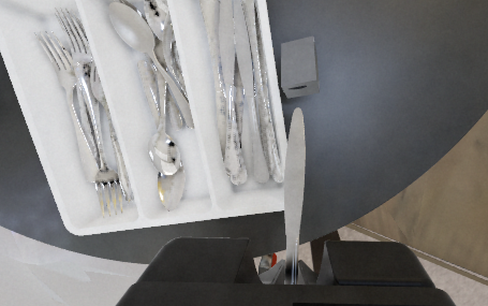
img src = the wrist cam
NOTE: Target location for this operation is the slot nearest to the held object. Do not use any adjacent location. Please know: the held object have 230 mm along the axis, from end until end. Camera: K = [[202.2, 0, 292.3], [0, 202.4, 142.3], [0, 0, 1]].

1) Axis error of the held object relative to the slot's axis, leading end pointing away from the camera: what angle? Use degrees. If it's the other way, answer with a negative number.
0
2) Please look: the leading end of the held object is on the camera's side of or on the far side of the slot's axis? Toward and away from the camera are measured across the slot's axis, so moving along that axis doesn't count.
far side
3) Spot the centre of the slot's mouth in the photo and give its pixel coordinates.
(297, 88)
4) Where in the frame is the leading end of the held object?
(297, 107)
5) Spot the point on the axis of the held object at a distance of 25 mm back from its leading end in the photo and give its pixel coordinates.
(297, 131)
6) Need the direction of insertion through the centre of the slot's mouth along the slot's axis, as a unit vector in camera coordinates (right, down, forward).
[-0.02, -0.93, 0.37]
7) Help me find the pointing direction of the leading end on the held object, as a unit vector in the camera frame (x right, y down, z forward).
[0.04, -0.93, 0.37]
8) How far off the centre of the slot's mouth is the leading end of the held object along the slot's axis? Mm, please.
18.8 mm
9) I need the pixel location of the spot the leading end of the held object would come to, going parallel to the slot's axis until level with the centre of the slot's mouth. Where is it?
(297, 91)
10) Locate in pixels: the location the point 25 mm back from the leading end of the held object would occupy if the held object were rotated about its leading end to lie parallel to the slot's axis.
(298, 131)
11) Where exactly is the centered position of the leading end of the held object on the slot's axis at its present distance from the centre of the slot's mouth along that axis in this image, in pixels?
(298, 104)
